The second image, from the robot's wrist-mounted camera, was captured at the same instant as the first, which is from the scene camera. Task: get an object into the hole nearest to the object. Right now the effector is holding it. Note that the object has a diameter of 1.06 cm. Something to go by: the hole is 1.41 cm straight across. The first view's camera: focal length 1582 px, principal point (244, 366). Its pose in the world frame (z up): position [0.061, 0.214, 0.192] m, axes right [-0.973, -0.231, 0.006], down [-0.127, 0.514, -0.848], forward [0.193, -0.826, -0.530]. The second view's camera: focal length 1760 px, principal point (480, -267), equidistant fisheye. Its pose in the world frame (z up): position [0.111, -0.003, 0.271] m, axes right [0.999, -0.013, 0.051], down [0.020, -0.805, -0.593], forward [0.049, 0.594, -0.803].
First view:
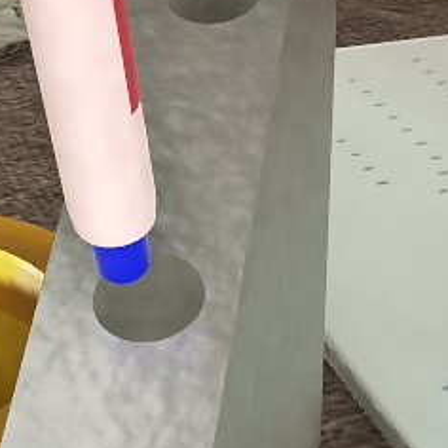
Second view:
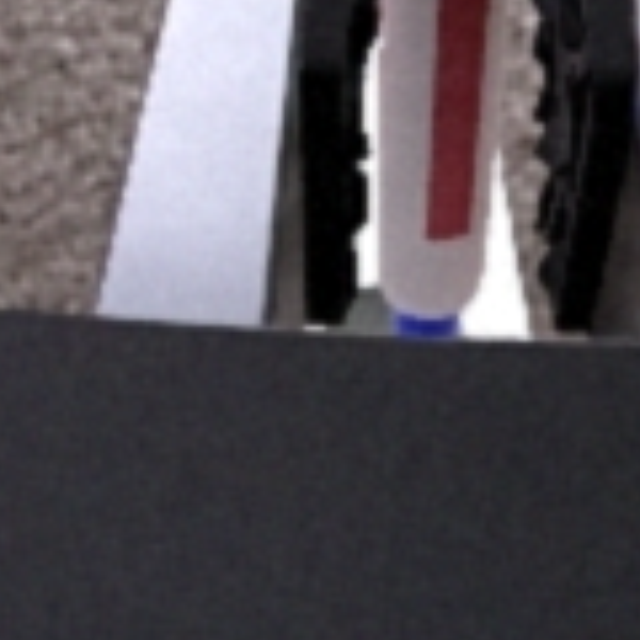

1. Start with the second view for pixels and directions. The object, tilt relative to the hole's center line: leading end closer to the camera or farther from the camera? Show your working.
Leading end at (426, 329)
30 mm back along its center line: (437, 134)
If it were straight, that would be at (434, 113)
The difference has a component of 20.5 px closer to the camera
At about 7.62 px/mm, that's 20.5 / 7.62 = 2.7 mm
Its back end leans asin(2.7 / 30) = 5° that way, so its leading end points farther from the camera
=> farther
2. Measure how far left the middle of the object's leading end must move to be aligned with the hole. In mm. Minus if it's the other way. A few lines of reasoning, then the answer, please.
Leading end at (426, 329), hole at (394, 332)
Gap along the axis ≈ 2.8 mm
Pushed straight in, it lands at (426, 346)
Its miss has a component of 32.1 px right
Scale that way ≈ 9.81 px/mm
Offset = 32.1 / 9.81 = 3.3 mm
=> +3.3
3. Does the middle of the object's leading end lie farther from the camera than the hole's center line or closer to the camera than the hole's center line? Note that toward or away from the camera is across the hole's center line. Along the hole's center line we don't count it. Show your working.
The second view: leading end at (426, 329), hole at (394, 332)
The first view: leading end at (124, 267), hole at (148, 296)
Let g be the gap along the axis, d the offset away from the second view's camera, and s the offset to the right in the second view
s ≈ 3.3 mm
In the second view it looks 0.4 mm out along the axis: 0.65 g + 0.76 d - 0.01 s = 0.4
In the first view it looks 4.1 mm out along the axis: 0.63 g - 0.7 d + 0.34 s = 4.1
Solving: g = 2.7 mm, d = -1.8 mm
=> closer
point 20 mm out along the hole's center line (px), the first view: (124, 188)
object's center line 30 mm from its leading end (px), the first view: (87, 76)
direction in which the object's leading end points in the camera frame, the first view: [0.08, 0.65, 0.76]
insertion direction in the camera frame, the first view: [0.09, 0.58, 0.81]
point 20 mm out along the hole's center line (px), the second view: (396, 197)
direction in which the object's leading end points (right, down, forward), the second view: [-0.05, 0.81, 0.58]
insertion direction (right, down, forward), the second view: [-0.04, 0.86, 0.50]
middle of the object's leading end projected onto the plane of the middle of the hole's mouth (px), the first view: (127, 281)
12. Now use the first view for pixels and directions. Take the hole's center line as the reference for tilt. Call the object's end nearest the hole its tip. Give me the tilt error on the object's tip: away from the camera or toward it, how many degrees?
Toward the camera, 5°
